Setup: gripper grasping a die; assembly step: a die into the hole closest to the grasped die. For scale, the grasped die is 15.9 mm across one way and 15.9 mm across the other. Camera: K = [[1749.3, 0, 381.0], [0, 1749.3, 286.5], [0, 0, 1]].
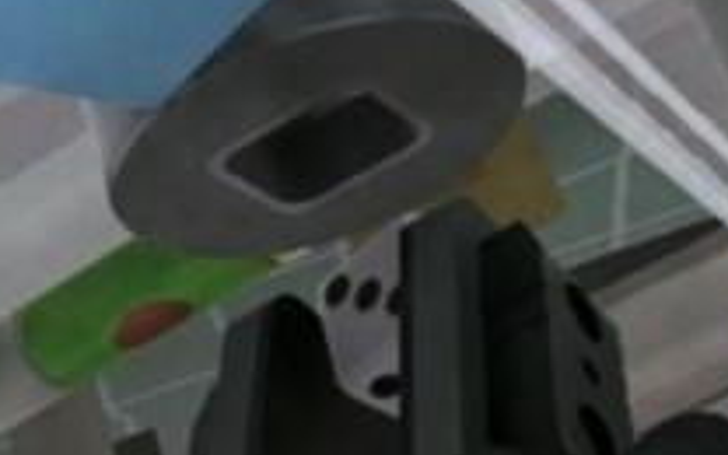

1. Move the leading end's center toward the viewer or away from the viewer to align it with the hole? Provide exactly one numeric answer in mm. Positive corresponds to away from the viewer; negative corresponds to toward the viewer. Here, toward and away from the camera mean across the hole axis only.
+0.4
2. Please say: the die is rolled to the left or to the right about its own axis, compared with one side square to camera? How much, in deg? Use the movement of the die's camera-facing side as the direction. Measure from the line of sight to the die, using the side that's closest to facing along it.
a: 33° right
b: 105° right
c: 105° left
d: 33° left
d
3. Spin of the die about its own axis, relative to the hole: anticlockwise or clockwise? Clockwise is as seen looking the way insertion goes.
Anticlockwise
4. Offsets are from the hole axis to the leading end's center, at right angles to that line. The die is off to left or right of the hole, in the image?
Right
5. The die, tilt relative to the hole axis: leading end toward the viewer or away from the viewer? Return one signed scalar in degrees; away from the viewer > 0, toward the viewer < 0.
+20
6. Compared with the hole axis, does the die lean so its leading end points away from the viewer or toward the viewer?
Away
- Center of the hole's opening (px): (323, 149)
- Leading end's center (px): (404, 271)
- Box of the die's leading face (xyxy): [306, 198, 501, 338]
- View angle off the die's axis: 47°
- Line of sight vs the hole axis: 62°
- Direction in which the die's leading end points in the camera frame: [-0.20, -0.71, 0.68]
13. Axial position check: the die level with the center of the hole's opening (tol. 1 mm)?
No
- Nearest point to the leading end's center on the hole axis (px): (371, 284)
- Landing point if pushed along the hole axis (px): (355, 136)
